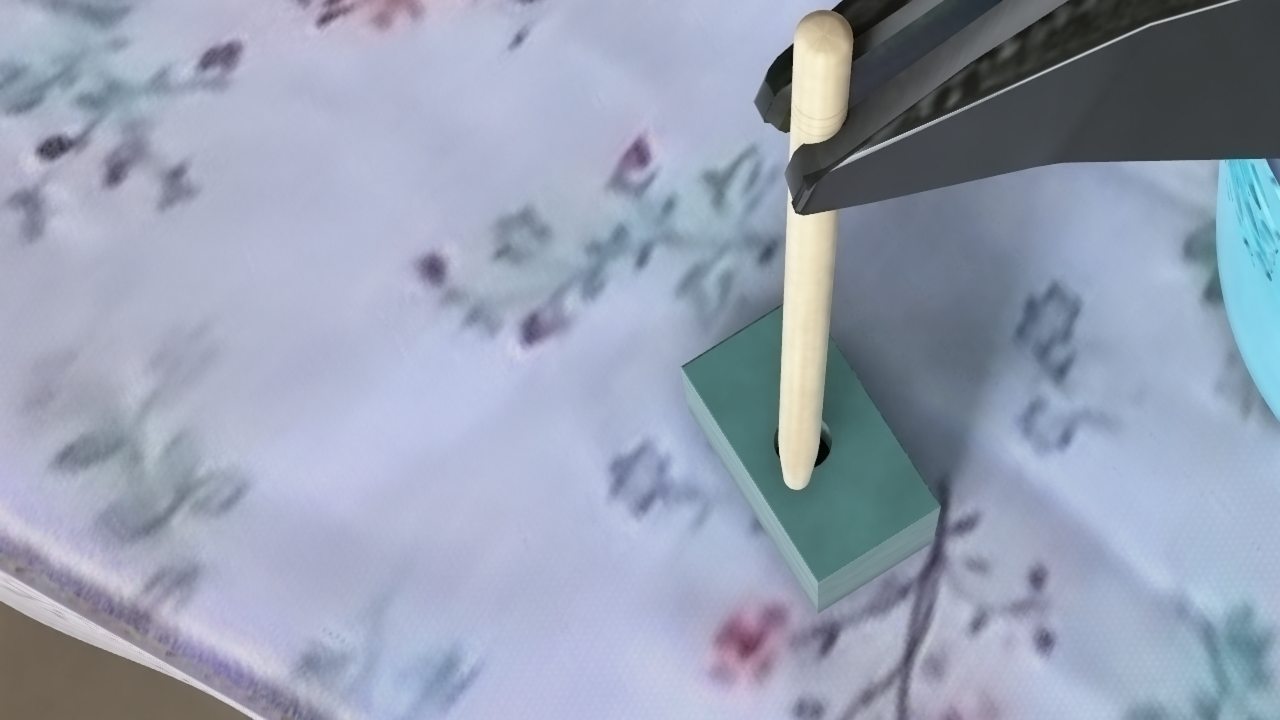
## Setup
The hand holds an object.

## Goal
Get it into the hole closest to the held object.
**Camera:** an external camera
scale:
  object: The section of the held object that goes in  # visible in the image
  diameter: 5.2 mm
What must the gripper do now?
Tilt the object's top 4.1° down in the image, pivoting on its bottom. Move the object 6.2 mm up in the image. Then guide it straight in.
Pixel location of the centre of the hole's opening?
(802, 441)
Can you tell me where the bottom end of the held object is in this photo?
(796, 478)
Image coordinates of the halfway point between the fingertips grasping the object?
(805, 117)
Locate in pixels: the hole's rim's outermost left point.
(773, 441)
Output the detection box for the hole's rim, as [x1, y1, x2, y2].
[773, 412, 831, 469]
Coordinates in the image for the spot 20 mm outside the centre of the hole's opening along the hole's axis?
(802, 418)
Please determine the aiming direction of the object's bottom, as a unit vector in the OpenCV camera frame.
[0.02, 0.25, 0.97]
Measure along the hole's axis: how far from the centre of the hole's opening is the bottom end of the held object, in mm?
Hard to tell from nearly end-on: probably 0 to 30 mm. A look from the side would settle it.
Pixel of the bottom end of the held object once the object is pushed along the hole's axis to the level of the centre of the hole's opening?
(796, 484)
